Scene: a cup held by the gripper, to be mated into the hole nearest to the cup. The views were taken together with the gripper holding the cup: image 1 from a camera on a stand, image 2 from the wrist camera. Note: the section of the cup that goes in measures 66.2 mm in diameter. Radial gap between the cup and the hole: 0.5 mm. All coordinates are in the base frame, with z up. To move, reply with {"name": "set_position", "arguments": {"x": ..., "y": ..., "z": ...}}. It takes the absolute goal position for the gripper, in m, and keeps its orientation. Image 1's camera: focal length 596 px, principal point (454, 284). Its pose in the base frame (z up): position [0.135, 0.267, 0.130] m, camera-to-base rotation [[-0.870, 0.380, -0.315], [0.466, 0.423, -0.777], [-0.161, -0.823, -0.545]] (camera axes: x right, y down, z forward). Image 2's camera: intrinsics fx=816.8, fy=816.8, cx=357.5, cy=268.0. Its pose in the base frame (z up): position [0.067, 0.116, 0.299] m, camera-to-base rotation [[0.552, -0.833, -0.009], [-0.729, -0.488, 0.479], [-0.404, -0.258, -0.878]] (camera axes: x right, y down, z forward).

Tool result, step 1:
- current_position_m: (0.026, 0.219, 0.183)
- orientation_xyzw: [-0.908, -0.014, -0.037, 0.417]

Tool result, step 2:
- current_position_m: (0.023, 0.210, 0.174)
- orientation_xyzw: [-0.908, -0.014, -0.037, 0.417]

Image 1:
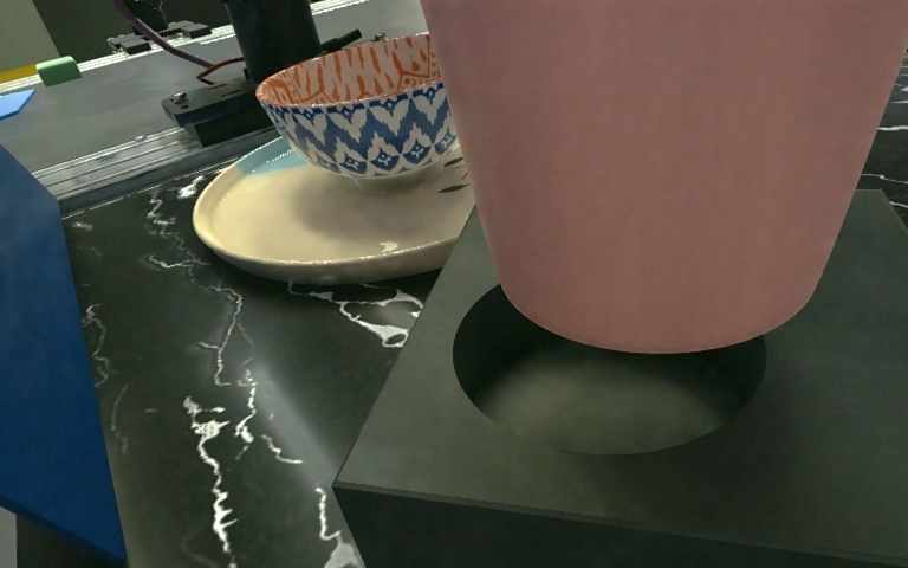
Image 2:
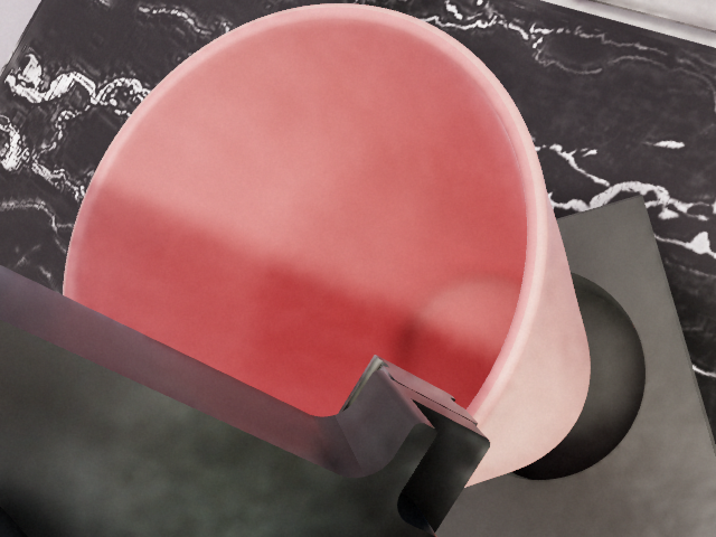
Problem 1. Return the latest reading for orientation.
[-0.908, -0.014, -0.037, 0.417]
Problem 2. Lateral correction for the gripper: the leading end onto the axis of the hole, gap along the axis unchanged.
{"name": "set_position", "arguments": {"x": 0.030, "y": 0.204, "z": 0.174}}
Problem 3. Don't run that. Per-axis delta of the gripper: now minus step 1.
(-0.003, -0.009, -0.009)
